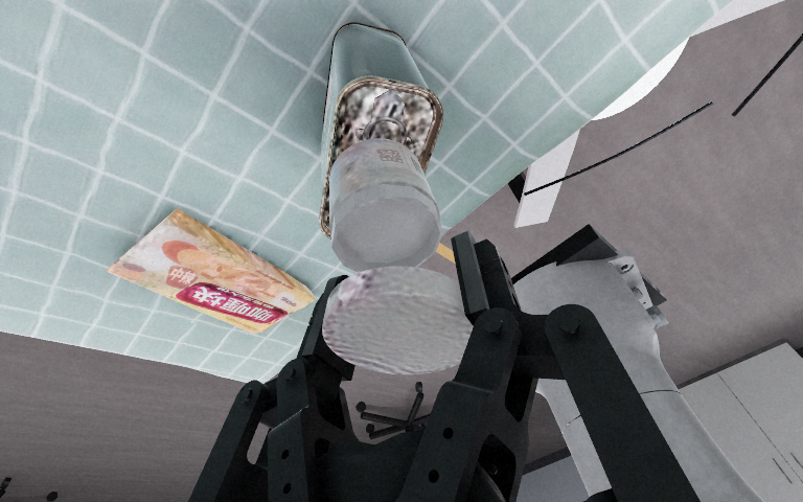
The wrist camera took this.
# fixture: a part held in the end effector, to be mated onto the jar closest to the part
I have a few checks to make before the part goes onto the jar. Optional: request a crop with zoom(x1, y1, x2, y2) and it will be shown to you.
zoom(250, 140, 550, 440)
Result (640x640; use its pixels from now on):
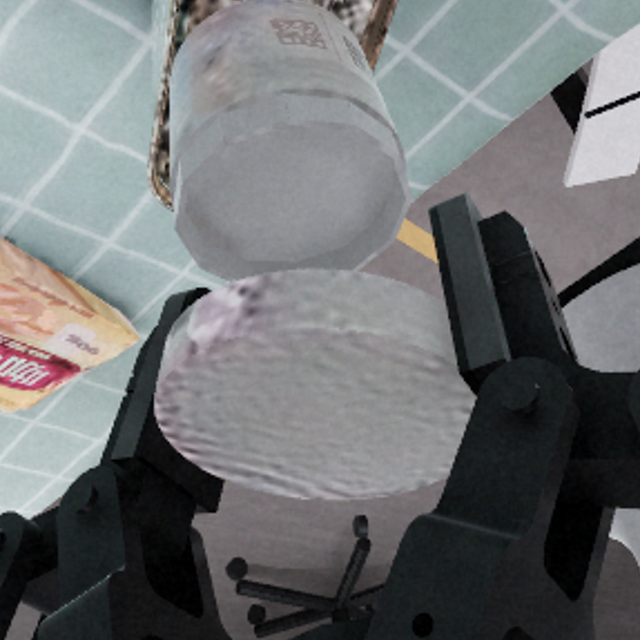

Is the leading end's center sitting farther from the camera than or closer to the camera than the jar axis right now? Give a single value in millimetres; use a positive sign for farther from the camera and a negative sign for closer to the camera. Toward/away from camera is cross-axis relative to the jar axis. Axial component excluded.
-0.5

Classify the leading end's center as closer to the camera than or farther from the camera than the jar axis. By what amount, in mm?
Closer, 0.5 mm
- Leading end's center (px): (325, 371)
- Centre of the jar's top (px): (295, 214)
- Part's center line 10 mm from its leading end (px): (322, 423)
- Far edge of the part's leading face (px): (340, 448)
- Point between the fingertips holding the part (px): (333, 284)
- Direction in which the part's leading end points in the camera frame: [0.04, -0.74, 0.68]
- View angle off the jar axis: 45°
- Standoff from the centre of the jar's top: 39.0 mm
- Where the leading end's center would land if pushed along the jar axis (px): (293, 212)
